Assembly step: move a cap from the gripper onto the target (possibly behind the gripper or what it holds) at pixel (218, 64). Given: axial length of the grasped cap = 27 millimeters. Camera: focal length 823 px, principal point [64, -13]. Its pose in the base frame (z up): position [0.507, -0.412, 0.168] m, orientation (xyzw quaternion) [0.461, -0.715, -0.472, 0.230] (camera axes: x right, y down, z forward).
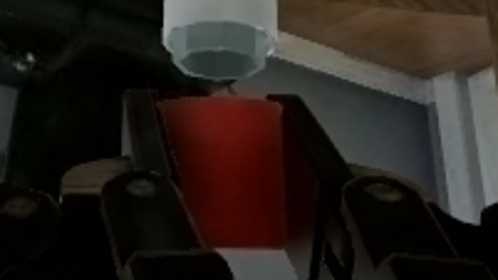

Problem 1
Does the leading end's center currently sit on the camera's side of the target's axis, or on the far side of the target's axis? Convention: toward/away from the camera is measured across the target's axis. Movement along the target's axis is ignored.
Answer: Camera's side

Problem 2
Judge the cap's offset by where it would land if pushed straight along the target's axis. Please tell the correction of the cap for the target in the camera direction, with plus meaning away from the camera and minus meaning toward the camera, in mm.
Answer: +2.4 mm

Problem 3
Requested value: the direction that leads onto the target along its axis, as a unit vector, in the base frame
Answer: [0.00, 0.00, -1.00]

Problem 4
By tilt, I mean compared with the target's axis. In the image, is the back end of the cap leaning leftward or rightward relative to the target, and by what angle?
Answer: Rightward, 3°

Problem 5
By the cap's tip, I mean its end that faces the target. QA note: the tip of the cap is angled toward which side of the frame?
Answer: Left

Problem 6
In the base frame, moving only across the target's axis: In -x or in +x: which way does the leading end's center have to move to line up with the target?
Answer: -x

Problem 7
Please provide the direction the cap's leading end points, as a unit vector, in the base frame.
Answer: [0.18, 0.00, -0.98]

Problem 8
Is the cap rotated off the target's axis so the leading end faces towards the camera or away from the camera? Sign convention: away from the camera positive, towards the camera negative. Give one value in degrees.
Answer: -10

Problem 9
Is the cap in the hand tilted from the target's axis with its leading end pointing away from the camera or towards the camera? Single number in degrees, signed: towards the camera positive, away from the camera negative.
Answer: 10

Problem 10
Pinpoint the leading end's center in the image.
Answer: [214, 108]

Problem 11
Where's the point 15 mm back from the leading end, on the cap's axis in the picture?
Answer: [217, 186]

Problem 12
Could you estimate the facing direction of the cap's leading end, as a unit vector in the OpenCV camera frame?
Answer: [0.02, -0.95, 0.31]

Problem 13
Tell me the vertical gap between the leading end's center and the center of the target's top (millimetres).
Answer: 10.4

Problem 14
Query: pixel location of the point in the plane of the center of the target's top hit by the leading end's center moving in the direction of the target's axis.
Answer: [215, 59]

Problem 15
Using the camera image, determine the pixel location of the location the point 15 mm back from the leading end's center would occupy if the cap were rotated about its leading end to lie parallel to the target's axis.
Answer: [212, 183]
